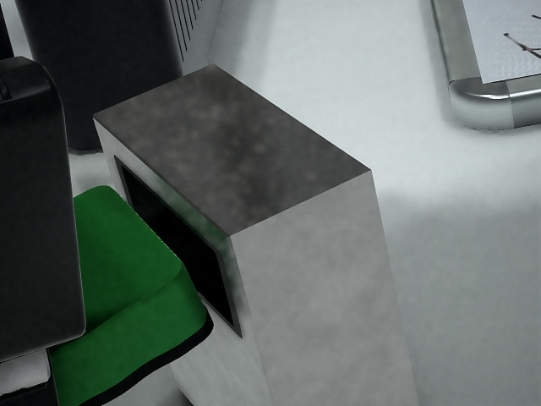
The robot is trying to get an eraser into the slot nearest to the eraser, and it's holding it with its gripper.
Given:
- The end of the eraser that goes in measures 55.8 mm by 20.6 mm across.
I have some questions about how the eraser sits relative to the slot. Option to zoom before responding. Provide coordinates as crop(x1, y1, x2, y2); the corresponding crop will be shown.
crop(20, 90, 320, 390)
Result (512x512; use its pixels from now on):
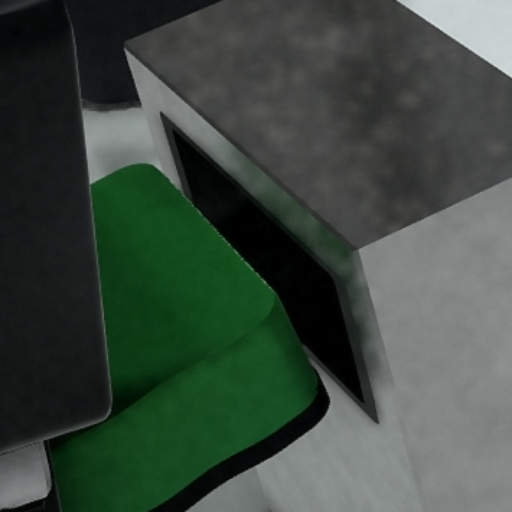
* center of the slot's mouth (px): (265, 261)
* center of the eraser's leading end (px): (242, 275)
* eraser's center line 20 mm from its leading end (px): (120, 350)
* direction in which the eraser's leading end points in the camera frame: [0.83, -0.51, 0.21]
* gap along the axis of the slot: 5.2 mm
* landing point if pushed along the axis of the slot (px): (274, 260)
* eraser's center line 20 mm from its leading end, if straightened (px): (114, 334)
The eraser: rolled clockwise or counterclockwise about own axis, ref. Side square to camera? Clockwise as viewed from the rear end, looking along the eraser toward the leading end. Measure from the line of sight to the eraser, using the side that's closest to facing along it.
clockwise
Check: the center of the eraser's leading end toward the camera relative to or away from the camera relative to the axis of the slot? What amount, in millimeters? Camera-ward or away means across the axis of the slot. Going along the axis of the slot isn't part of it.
toward, 5.2 mm
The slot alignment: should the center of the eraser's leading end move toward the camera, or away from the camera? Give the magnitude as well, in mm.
away, 5.2 mm
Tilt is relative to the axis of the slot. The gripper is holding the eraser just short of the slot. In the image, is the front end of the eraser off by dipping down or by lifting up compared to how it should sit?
up
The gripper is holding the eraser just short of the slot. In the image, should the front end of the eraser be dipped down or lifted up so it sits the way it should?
down
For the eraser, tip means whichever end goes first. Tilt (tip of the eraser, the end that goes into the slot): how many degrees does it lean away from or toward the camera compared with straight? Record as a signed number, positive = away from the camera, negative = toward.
-6°
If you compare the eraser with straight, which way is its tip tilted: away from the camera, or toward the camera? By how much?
Toward the camera, 6 degrees
